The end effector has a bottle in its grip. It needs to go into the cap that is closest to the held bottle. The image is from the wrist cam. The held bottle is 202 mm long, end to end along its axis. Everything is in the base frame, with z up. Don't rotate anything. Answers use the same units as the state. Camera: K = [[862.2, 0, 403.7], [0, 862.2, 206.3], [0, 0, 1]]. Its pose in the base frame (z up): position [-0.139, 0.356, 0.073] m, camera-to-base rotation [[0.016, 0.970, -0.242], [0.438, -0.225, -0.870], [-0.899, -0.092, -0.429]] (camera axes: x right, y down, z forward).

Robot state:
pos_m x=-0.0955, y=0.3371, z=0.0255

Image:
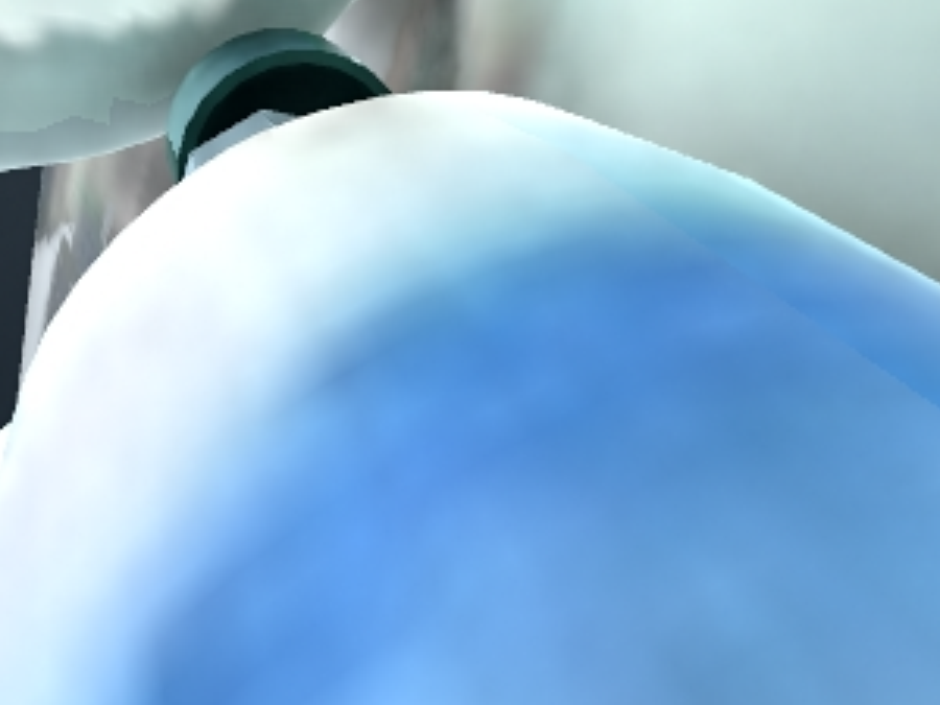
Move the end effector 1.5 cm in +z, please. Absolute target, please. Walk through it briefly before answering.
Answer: Now at x=-0.0955, y=0.3371, z=0.0255
Move by x=0.0000, y=0.0000, z=0.0150
x: -0.0955 + 0.0000 = -0.0955
y: 0.3371 + 0.0000 = 0.3371
z: 0.0255 + 0.0150 = 0.0405
Final answer: x=-0.0955, y=0.3371, z=0.0405
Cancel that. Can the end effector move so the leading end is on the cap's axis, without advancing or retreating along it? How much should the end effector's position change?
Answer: x=-0.0042, y=0.0031, z=-0.0032
